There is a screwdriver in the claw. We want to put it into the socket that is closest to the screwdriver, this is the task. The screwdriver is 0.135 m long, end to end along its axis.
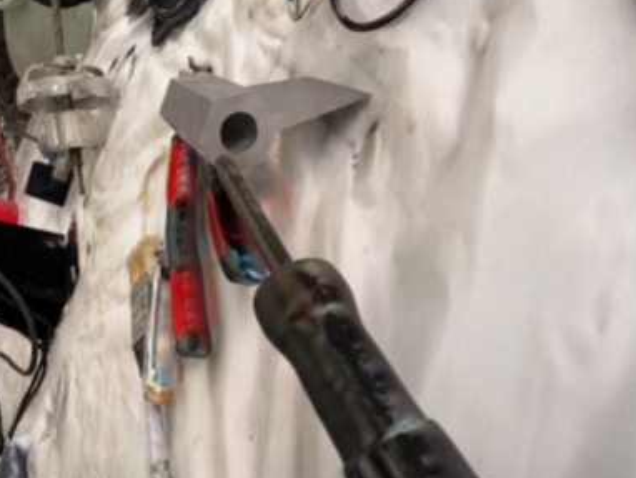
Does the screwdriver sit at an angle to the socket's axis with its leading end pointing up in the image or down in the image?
Up

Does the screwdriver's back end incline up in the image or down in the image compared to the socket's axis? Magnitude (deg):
Down, 20 degrees

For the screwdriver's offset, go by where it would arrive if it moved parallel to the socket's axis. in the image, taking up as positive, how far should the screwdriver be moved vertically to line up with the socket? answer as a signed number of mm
+4.8 mm

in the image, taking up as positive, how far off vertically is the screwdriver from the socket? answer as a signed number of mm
-4.8 mm

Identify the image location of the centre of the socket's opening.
(239, 132)

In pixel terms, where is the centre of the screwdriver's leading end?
(219, 156)

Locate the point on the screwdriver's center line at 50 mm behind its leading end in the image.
(291, 287)

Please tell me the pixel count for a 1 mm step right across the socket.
3.2

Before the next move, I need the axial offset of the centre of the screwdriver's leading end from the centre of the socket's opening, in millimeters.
5.1 mm

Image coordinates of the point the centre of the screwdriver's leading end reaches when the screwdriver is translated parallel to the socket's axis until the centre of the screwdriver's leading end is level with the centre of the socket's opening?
(213, 151)
